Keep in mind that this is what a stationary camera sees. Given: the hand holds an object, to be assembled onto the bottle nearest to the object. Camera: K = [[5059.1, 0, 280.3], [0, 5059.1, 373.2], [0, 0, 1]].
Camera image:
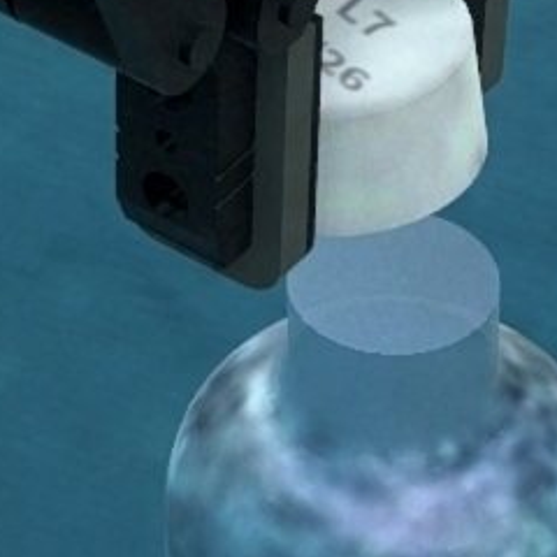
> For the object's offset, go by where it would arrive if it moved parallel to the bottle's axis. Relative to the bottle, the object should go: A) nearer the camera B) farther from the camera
B
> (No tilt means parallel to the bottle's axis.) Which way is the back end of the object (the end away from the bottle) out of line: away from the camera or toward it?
Away from the camera
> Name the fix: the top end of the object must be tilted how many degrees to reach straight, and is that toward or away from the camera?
5.4 degrees toward the camera
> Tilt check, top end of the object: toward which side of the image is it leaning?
Left
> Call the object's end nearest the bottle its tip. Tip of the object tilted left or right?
Right
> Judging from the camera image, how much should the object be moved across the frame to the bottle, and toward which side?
5.6 mm toward the right
